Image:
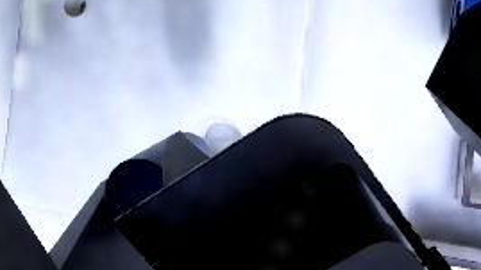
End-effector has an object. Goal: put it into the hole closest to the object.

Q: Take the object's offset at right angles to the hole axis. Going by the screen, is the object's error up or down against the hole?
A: The error is down on the screen.
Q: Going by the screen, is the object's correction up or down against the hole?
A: The correction is up on the screen.
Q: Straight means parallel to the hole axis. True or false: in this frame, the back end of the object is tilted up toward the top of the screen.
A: False
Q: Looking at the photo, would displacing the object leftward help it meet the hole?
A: No
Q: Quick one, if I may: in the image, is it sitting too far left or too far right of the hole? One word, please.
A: left
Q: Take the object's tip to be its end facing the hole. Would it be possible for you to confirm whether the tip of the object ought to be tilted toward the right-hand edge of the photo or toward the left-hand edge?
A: It ought to be tilted toward the right-hand edge.
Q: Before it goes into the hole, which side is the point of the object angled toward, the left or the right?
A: It's angled toward the left.
